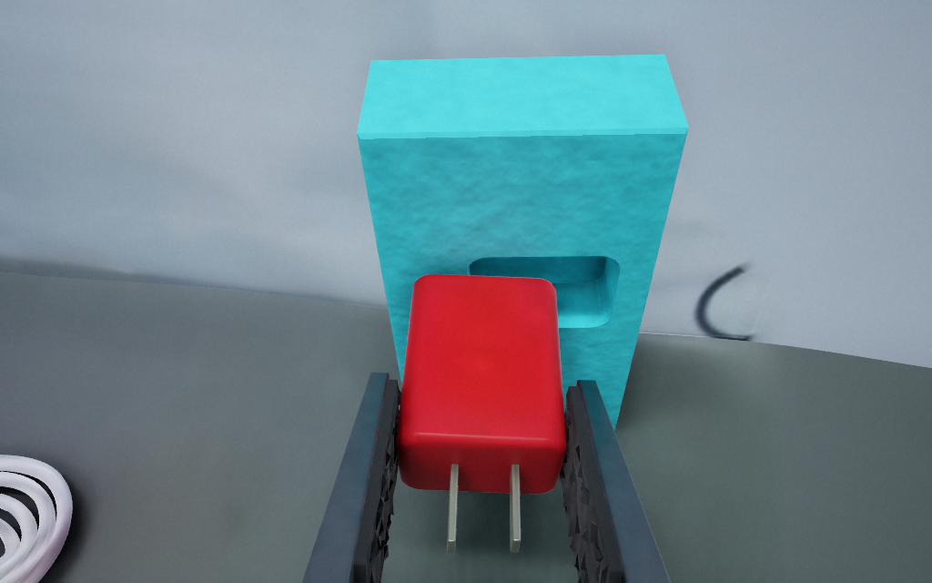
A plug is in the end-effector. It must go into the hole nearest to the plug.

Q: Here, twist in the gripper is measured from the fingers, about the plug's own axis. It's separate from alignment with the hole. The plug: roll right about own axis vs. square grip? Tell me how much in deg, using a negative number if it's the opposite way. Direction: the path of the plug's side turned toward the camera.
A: -1

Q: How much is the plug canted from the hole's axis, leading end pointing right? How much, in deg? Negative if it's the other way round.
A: 1

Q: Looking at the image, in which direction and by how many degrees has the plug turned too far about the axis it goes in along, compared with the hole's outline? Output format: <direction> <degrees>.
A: clockwise 3

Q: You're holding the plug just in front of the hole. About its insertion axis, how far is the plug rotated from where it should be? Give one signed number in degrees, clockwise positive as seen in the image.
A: +3°

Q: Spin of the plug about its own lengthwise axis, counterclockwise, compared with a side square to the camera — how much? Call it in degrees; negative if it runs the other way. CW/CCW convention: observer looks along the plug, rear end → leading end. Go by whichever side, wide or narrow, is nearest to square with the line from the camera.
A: -1

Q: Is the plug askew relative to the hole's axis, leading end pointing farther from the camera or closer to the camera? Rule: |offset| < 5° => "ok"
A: ok

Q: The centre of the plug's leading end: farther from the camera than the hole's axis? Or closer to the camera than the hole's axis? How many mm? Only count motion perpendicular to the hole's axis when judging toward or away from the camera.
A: 1.3 mm farther

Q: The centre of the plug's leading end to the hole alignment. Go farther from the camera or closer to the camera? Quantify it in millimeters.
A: 1.3 mm closer

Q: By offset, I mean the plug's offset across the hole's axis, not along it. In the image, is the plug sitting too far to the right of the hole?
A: No

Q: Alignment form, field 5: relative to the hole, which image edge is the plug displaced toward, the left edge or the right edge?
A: Left edge

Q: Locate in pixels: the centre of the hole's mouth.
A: (541, 294)

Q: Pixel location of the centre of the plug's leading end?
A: (483, 305)

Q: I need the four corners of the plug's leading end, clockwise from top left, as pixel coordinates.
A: (413, 270), (557, 275), (546, 337), (416, 332)

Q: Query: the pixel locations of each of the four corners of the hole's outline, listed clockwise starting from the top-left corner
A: (466, 257), (623, 255), (609, 327), (469, 328)

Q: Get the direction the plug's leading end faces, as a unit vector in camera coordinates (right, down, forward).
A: [0.03, -0.76, 0.65]

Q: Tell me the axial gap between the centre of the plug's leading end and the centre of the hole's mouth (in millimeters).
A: 1.9

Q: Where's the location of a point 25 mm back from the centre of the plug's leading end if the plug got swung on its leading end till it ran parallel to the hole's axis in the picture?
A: (483, 385)

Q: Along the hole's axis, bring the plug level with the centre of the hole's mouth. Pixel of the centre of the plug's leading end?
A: (483, 299)

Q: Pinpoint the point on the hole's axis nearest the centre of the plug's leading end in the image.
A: (541, 299)
